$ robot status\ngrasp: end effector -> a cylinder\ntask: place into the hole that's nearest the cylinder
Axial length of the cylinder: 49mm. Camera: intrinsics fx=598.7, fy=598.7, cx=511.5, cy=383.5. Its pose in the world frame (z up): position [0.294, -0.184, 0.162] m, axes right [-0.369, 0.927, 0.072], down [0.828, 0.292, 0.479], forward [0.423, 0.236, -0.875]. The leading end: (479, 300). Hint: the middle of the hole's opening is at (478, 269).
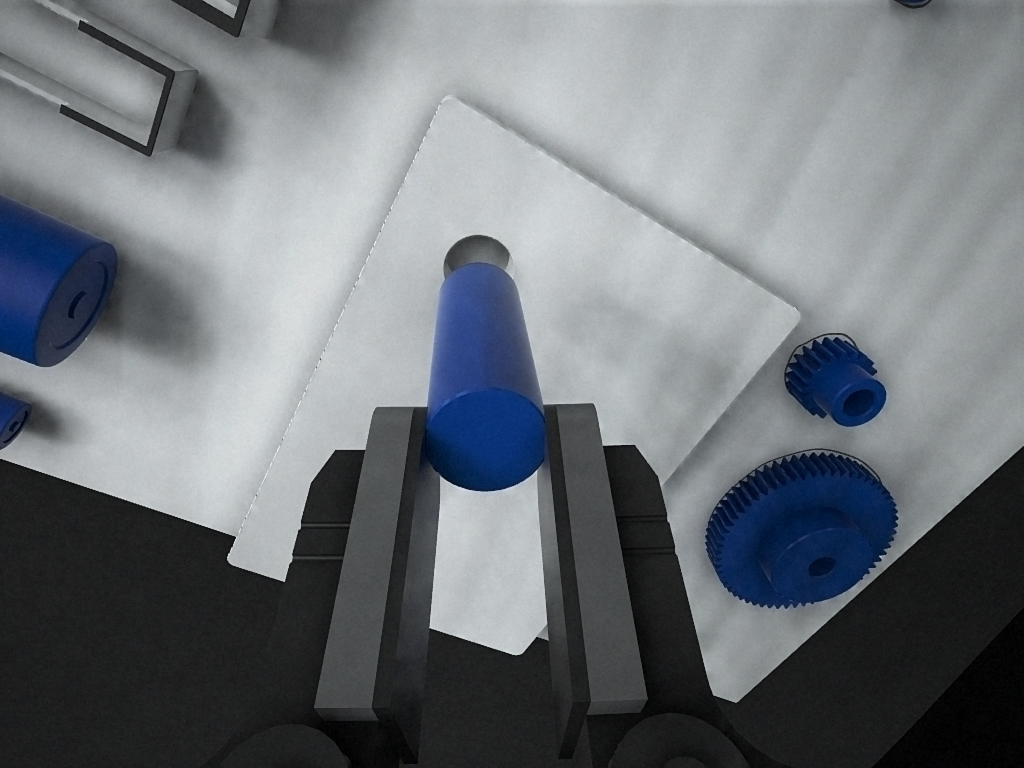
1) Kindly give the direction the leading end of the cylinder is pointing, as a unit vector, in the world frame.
[-0.01, 0.00, -1.00]

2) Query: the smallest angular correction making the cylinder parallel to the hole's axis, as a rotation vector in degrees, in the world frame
[0, -1, 0]

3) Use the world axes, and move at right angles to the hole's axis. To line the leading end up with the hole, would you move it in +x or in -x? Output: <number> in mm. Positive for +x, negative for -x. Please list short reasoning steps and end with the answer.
Move right ≈ 0.4 mm, along [-0.41, 0.91, 0.00]
Move away from the camera ≈ 3.2 mm, along [0.91, 0.41, 0.00]
x: 0.4 × -0.41 + 3.2 × 0.91 = 2.7 mm
So: 2.7

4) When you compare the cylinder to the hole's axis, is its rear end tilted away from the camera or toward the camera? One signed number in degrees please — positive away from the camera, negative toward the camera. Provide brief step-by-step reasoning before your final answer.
Leading end at (479, 300)
30 mm back along its center line: (483, 372)
If it were straight, that would be at (483, 370)
The difference has a component of 1.7 px away from the camera
At about 5.77 px/mm, that's 1.7 / 5.77 = 0.3 mm
Its rear end leans asin(0.3 / 30) = 1° that way, so its leading end points toward the camera
So: 1

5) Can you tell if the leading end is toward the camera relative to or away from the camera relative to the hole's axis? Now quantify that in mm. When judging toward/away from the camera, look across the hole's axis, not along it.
3.2 mm toward

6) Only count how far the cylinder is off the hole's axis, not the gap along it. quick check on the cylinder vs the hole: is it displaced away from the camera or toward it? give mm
toward the camera, 3.2 mm

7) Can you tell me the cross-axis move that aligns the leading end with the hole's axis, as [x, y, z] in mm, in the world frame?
[2.8, 1.7, 0.0]

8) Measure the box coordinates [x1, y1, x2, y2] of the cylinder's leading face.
[438, 261, 519, 337]

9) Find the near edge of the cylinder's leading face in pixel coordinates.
(476, 261)

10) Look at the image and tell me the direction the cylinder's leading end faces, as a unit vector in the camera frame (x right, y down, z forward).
[-0.07, -0.49, 0.87]

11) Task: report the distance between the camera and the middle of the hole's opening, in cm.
14.8 cm

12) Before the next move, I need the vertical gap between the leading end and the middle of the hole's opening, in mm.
29.5

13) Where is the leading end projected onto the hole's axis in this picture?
(482, 315)

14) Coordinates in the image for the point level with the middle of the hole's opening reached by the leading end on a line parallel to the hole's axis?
(476, 257)
